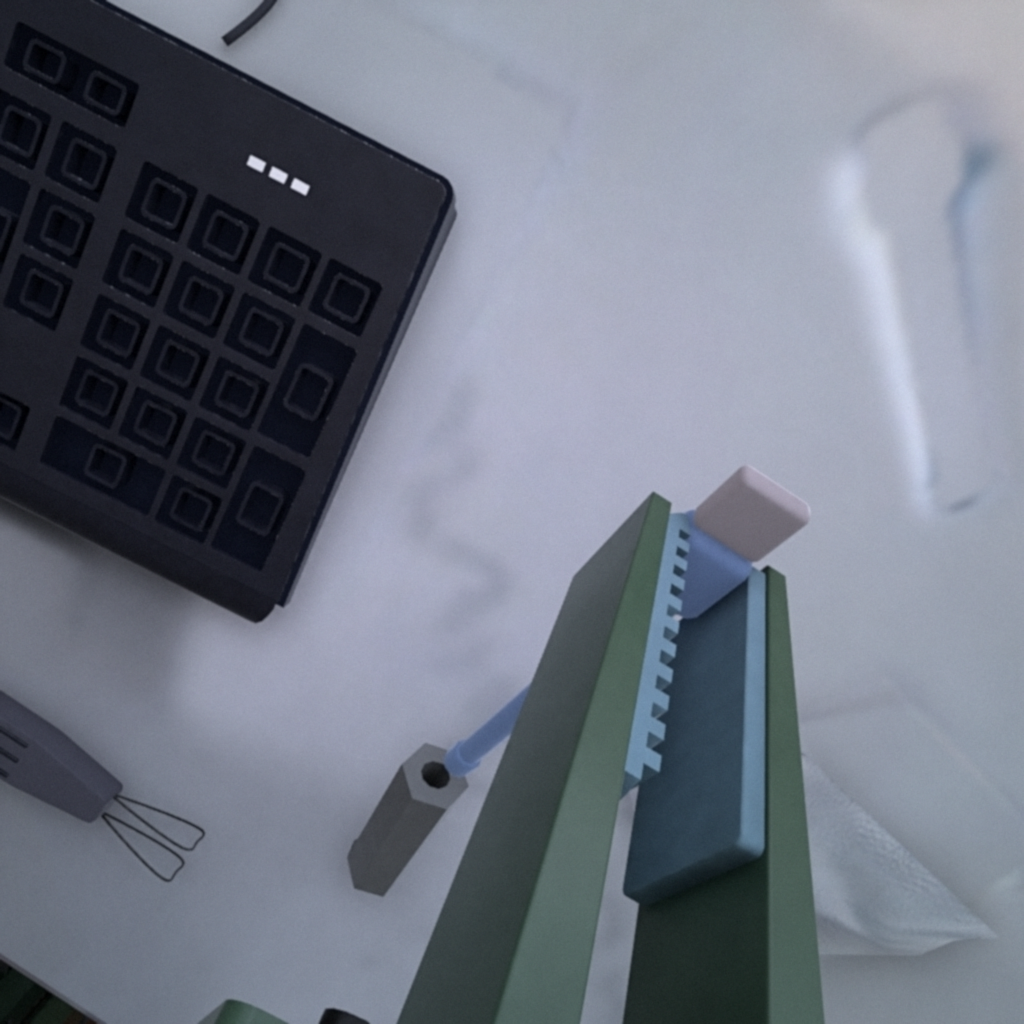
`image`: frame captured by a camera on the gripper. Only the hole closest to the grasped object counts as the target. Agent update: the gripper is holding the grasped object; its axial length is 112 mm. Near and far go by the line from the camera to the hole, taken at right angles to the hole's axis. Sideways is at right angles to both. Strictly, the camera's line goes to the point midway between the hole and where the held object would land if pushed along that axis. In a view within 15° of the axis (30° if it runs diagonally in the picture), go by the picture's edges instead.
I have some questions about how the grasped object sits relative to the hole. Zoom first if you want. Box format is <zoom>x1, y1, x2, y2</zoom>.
<zoom>360, 650, 580, 870</zoom>
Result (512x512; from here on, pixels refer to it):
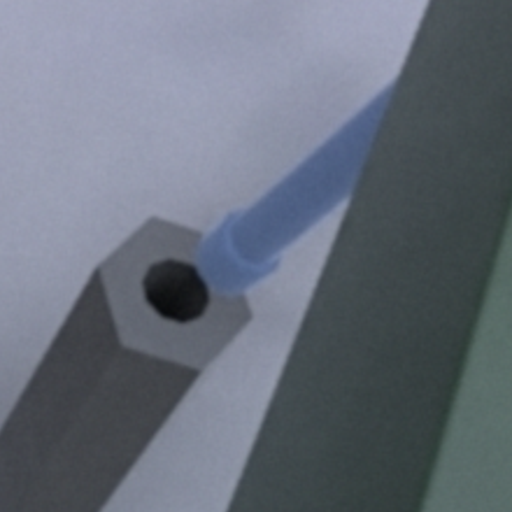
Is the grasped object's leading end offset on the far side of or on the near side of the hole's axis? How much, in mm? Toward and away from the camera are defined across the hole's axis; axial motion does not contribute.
Near side, 5 mm
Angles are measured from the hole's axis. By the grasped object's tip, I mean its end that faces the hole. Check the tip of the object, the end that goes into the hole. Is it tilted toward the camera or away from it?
Away from it
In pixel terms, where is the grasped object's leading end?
[224, 265]
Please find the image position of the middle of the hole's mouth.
[176, 290]
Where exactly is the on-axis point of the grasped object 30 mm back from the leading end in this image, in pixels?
[347, 160]
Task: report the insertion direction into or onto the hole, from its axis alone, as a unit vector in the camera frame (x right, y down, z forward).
[-0.38, 0.70, 0.61]
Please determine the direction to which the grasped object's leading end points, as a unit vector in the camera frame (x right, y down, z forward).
[-0.44, 0.57, 0.69]
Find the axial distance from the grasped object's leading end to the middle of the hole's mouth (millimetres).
17 mm
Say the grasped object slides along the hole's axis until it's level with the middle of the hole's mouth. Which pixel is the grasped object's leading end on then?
[175, 336]
